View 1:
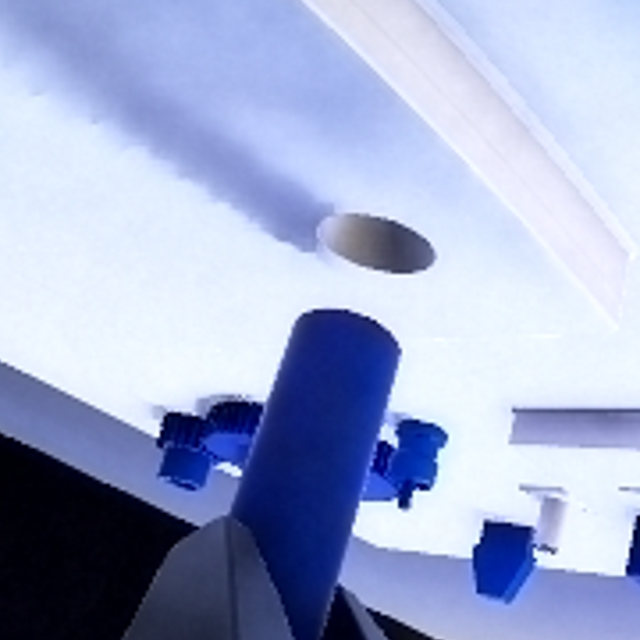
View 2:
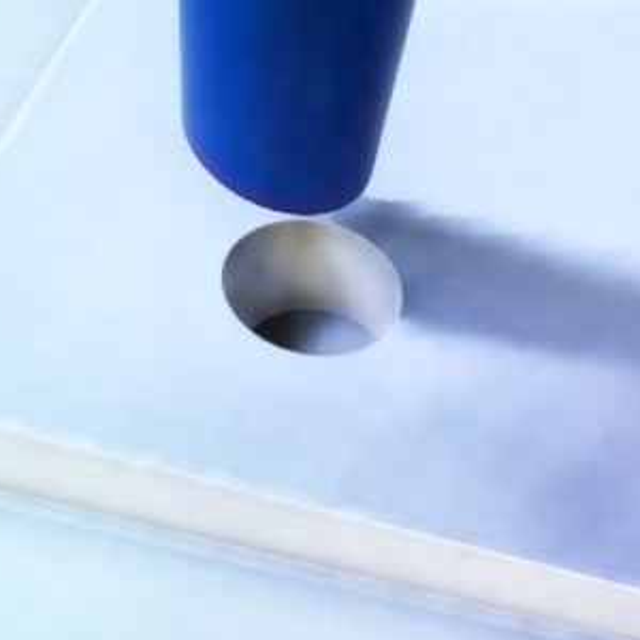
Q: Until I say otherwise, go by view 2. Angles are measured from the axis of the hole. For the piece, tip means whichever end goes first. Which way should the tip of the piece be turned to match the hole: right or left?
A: Right

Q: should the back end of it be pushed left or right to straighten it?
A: left

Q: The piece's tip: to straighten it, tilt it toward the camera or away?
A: Toward, by 9°.

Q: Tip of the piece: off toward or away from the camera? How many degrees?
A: Away, 9°

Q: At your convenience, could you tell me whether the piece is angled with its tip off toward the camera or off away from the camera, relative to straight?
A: Away

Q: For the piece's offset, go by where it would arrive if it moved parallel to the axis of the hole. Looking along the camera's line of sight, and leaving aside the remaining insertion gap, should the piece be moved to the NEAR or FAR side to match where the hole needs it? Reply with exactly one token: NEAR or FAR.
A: NEAR

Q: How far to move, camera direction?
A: 5 mm toward the camera.

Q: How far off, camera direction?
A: 5 mm too far from the camera.

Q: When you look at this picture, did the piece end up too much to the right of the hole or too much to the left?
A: left
